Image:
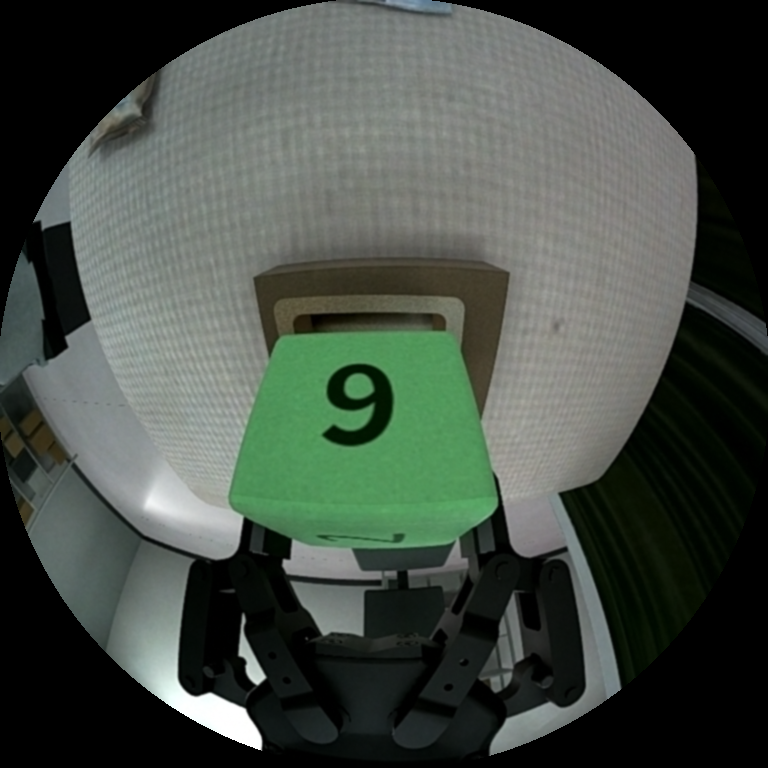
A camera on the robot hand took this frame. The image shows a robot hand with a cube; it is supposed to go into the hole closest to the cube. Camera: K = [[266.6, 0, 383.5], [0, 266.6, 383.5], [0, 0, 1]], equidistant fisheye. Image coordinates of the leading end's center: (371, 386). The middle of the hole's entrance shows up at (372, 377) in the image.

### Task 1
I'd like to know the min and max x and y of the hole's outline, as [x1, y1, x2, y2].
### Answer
[291, 310, 449, 429]
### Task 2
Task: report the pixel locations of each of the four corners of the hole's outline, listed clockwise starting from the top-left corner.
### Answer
(291, 315), (449, 310), (436, 426), (314, 429)
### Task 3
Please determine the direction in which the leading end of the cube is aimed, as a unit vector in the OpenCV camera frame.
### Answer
[-0.02, -0.76, 0.65]
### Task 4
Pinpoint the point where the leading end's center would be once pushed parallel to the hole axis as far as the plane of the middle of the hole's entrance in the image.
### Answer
(372, 368)
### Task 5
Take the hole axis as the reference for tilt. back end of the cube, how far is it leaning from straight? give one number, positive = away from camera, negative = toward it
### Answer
+16°
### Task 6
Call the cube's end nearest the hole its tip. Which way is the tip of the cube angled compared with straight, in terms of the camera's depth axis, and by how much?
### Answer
Toward the camera, 16°
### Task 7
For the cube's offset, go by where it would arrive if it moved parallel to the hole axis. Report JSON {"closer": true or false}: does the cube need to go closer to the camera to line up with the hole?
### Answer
{"closer": false}
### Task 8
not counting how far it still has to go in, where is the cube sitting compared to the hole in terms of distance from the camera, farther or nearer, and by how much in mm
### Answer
nearer, 5 mm
